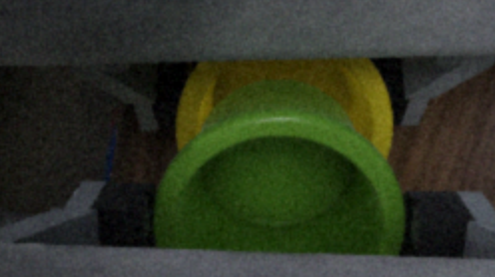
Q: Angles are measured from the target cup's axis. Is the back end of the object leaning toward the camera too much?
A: No
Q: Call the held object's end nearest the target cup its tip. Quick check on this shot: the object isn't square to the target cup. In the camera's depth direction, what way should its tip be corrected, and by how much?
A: Away from the camera, 6°
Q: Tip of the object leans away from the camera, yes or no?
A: No
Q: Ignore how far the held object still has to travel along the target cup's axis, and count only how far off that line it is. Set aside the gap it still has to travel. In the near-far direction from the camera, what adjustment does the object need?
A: Move it nearer the camera.
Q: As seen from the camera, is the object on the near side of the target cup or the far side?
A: far
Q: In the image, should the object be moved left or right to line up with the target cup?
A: Right
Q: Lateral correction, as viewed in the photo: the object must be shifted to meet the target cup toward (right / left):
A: Right
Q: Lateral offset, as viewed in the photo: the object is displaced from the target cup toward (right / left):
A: Left
